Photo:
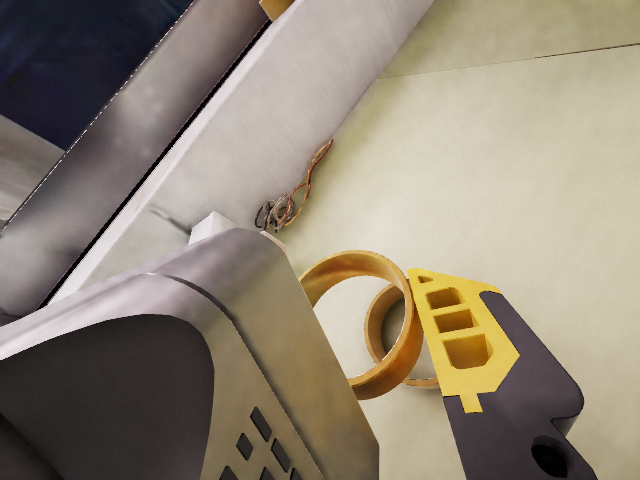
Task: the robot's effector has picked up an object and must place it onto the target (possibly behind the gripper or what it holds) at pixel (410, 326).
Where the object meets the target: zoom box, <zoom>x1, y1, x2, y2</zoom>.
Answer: <zoom>260, 210, 510, 460</zoom>
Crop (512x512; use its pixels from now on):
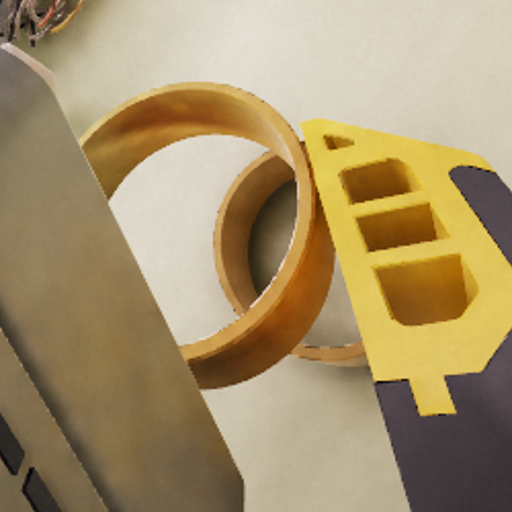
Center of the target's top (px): (309, 239)
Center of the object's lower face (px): (197, 238)
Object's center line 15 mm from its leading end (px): (174, 214)
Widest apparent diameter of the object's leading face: 270 px
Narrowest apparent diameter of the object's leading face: 245 px
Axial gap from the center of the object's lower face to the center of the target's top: 42.9 mm
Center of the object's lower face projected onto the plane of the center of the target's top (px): (260, 269)
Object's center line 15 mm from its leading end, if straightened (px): (167, 224)

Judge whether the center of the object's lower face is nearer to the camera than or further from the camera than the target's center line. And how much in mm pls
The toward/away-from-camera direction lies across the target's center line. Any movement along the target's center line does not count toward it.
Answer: 9.3 mm further

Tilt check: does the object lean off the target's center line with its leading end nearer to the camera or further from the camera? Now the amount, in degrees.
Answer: 1° further

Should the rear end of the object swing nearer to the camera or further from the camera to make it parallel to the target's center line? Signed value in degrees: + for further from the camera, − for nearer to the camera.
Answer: +1
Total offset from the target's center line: 18.2 mm
